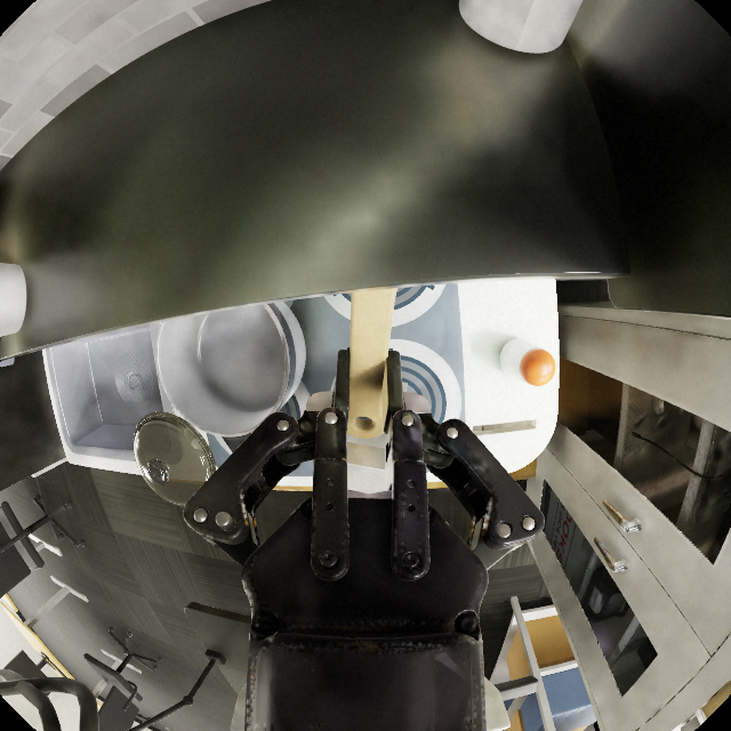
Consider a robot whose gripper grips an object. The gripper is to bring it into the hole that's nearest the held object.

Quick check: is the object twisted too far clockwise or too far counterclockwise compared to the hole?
counterclockwise
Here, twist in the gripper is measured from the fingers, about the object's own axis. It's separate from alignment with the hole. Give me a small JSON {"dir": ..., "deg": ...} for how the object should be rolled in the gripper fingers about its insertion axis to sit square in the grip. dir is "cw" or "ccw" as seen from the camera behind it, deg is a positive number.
{"dir": "ccw", "deg": 6.2}
